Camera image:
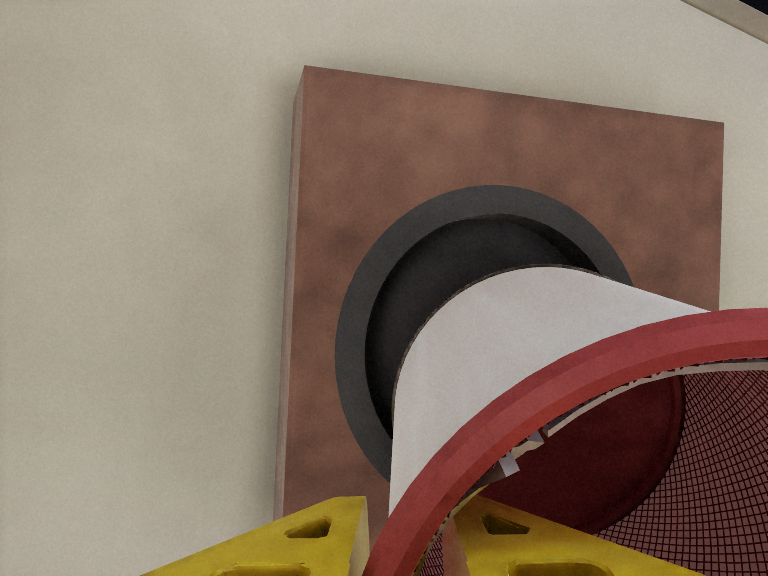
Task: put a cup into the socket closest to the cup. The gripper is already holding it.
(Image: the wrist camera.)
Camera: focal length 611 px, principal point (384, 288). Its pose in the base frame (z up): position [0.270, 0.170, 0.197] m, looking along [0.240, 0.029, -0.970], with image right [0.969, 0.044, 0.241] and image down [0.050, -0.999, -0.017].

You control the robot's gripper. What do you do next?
Swing the cup's rear end 14 degrees up in the image and 11 degrees away from the camera, pivoting on its leading end. Shift the cup 12.4 mm up in the image and 9.3 mm toward the camera. Then slide it straight in.
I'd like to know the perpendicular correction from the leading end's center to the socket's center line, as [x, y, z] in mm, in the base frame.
[-6.1, 14.2, 0.0]
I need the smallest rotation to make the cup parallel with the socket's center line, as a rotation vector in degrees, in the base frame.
[-11, 14, 0]
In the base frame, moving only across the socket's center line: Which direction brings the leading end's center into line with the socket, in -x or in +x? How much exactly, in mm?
-x, 6.1 mm
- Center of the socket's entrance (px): (500, 351)
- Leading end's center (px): (537, 408)
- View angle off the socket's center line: 25 degrees
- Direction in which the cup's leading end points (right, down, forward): [0.01, -0.16, 0.99]
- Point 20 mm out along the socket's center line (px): (533, 358)
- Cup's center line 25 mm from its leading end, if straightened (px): (589, 427)
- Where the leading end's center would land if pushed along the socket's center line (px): (517, 401)
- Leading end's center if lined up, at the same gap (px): (519, 355)
